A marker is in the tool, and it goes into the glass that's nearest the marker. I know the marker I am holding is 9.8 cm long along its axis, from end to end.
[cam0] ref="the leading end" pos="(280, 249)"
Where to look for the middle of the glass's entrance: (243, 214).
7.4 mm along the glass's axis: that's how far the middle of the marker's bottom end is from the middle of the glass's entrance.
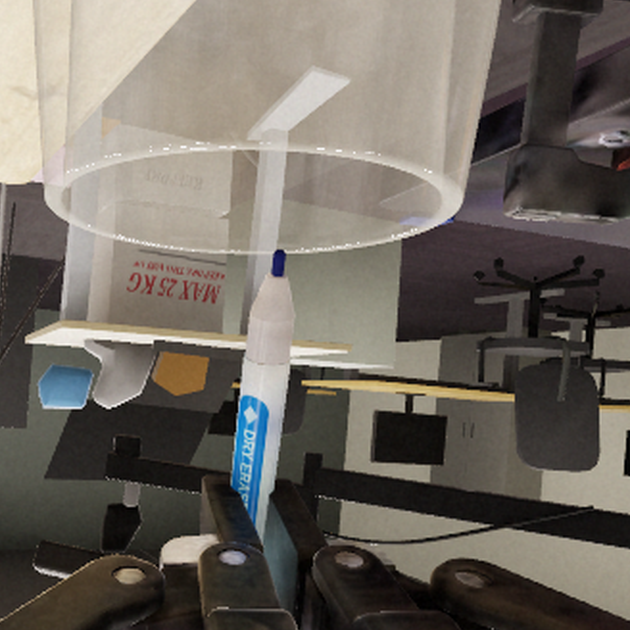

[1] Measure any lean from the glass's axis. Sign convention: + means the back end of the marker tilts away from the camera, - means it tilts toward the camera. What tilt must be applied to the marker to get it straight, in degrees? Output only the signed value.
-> -26.0
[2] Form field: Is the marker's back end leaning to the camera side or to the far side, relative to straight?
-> The back end leans 26.0° to the far side.
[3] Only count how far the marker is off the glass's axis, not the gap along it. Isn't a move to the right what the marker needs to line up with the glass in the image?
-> No
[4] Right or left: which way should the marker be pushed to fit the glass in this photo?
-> It should be pushed to the left.
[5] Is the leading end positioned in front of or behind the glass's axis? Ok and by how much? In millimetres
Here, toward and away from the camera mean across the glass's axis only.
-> in front, 3 mm
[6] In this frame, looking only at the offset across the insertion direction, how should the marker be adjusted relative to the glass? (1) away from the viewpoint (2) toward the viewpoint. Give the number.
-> 1
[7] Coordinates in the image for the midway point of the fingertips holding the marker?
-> (244, 514)
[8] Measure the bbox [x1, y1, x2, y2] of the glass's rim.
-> [62, 152, 440, 252]
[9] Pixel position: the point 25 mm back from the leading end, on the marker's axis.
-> (266, 369)
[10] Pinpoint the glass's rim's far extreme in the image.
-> (244, 252)
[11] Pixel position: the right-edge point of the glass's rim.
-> (437, 216)
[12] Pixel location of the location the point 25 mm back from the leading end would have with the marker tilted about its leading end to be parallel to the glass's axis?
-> (272, 380)
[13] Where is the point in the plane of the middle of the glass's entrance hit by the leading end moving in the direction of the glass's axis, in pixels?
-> (282, 210)
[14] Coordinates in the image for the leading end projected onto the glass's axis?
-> (241, 252)
